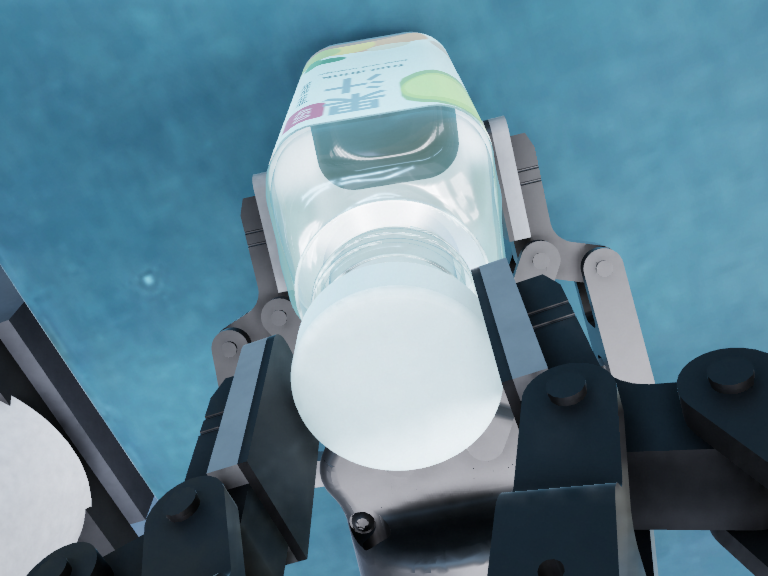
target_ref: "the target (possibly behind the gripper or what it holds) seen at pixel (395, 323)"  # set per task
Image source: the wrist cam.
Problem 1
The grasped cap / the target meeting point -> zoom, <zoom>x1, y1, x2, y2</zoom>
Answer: <zoom>210, 180, 540, 510</zoom>
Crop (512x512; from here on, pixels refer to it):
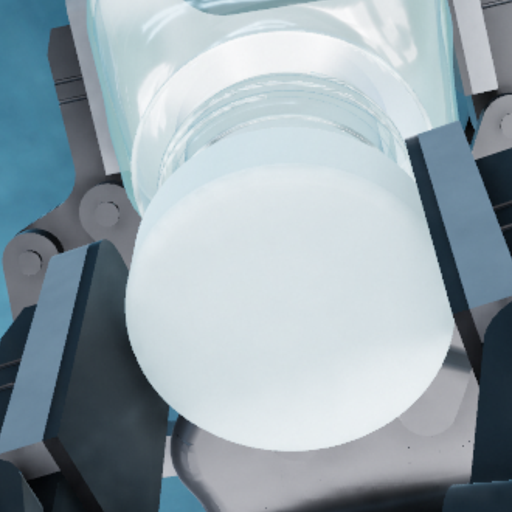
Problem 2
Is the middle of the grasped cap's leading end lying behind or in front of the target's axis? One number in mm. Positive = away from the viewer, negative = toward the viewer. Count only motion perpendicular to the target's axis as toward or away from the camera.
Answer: 0.2
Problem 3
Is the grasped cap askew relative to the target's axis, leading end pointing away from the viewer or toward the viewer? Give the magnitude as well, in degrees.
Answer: Away, 4°
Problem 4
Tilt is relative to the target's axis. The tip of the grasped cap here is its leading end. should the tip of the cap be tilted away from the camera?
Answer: no
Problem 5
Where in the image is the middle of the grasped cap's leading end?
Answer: (289, 271)
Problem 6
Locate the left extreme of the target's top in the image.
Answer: (166, 229)
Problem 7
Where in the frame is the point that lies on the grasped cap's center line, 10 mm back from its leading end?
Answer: (290, 313)
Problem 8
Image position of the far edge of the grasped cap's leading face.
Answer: (296, 401)
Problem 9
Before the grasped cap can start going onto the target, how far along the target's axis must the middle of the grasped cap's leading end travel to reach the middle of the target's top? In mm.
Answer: 11.4 mm
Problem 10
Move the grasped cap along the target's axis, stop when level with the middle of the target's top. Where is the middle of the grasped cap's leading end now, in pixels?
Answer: (287, 224)
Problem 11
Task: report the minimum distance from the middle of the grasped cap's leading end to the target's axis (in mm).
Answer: 0.2 mm
